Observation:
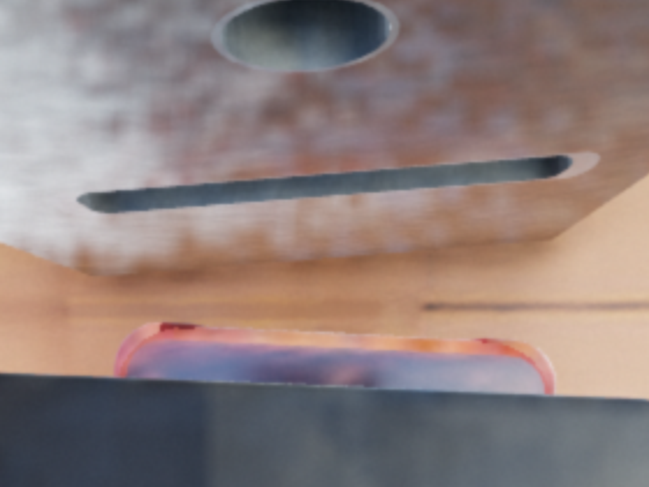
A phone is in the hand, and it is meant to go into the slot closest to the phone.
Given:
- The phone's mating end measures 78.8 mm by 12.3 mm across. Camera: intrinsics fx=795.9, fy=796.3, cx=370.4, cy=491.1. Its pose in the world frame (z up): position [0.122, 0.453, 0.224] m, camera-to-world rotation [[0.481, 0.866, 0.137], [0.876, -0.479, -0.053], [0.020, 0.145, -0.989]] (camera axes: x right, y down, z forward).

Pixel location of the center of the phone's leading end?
(341, 331)

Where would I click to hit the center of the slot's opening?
(327, 185)

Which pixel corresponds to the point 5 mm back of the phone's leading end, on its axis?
(340, 359)

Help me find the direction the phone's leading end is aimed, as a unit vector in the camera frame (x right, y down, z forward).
[0.05, -0.99, -0.11]

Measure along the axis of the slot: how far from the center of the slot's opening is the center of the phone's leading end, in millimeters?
24.0 mm

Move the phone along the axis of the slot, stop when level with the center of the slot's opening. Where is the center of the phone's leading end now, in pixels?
(329, 192)

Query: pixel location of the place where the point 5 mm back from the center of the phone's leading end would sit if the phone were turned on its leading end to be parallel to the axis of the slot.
(343, 359)

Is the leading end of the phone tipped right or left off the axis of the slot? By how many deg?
Right, 7 deg

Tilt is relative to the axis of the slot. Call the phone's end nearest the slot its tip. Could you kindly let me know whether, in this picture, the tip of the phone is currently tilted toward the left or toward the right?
The tip is tilted toward the right.

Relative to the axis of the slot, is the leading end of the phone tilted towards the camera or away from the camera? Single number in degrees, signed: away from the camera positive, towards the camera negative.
2

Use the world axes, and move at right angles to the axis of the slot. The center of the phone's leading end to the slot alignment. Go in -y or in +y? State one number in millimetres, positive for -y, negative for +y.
0.2

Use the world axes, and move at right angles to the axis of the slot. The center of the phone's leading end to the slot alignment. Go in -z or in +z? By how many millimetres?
+z, 5.0 mm

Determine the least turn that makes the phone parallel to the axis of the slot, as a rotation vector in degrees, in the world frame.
[1, 2, 7]

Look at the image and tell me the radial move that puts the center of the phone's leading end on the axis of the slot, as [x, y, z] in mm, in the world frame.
[-0.1, -0.2, 5.0]

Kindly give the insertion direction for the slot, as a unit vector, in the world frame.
[-0.91, 0.41, 0.00]

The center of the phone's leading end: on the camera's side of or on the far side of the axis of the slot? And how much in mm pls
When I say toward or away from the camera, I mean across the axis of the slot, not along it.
Far side, 5.0 mm

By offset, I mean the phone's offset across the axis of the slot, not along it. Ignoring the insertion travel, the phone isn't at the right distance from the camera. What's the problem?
It's too far from the camera.

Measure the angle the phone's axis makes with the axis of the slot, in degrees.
8 deg
